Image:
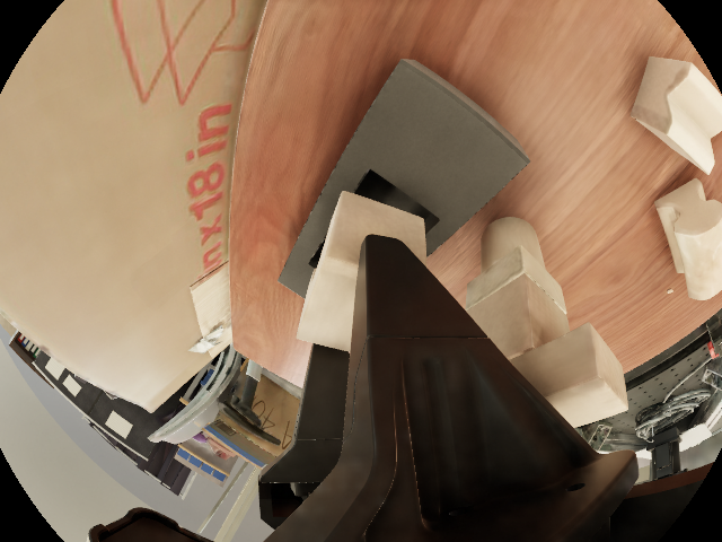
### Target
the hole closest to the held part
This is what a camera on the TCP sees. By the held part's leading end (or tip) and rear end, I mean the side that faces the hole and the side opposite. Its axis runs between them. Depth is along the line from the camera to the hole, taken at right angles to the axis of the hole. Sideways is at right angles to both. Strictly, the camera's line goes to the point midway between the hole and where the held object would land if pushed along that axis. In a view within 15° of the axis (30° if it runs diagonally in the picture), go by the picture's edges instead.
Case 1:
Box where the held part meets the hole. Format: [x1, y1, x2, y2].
[270, 100, 520, 350]
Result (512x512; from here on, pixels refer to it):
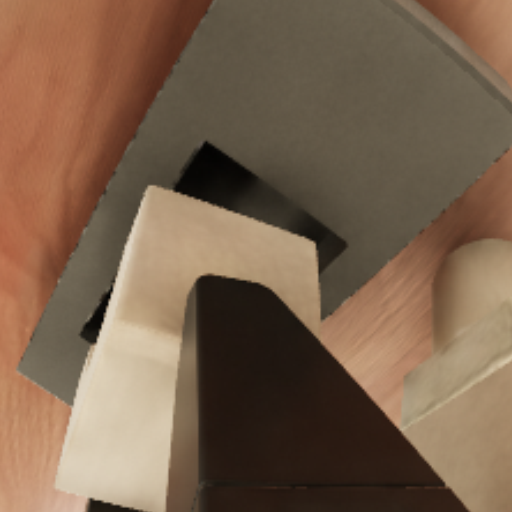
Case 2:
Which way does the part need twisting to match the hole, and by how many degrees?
Clockwise, 9°
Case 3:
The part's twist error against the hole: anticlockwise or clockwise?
The twist error is anticlockwise.
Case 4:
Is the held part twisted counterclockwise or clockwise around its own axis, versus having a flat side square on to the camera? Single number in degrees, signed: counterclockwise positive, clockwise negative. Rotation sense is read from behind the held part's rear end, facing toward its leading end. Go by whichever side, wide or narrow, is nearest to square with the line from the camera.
-12
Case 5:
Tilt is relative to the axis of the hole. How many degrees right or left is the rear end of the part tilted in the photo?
15° right.
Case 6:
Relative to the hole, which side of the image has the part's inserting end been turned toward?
Left
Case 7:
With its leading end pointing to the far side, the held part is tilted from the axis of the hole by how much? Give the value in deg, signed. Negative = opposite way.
-4
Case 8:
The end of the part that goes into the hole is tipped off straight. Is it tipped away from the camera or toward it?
toward
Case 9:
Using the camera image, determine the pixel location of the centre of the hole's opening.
[192, 296]
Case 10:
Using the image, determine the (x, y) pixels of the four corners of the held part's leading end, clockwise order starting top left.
[149, 181], [317, 240], [195, 410], [80, 378]
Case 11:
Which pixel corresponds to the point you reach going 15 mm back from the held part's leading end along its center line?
[167, 383]
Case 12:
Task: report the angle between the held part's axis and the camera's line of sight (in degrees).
50
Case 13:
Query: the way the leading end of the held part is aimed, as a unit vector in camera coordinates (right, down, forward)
[0.11, -0.79, 0.60]
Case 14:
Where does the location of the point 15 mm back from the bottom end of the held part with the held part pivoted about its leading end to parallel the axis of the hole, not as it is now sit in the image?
[150, 373]
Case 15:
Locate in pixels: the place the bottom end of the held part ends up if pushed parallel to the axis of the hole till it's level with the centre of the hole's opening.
[190, 295]
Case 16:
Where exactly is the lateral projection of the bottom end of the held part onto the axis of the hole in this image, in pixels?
[178, 321]
